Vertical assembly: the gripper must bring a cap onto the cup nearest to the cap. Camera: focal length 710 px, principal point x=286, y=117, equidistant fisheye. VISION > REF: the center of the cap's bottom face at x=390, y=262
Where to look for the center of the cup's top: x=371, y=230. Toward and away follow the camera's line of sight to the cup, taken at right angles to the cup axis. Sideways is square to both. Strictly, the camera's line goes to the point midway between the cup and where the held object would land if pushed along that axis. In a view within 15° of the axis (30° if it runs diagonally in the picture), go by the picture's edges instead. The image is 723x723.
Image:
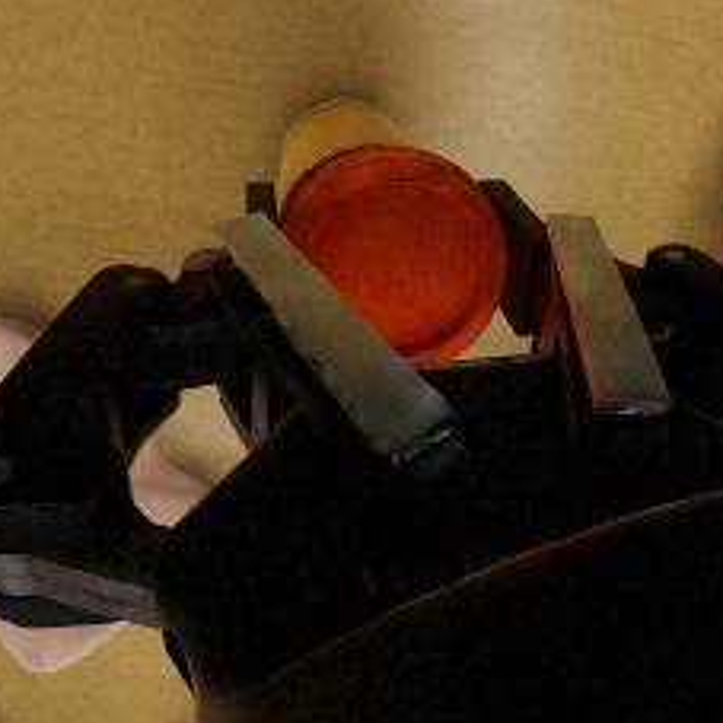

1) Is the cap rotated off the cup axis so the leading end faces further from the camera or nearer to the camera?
further
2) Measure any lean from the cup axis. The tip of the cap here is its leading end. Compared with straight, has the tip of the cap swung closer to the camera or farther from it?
farther
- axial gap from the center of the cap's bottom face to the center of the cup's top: 0.0192 m
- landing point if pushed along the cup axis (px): x=371, y=228
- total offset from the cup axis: 0.0004 m
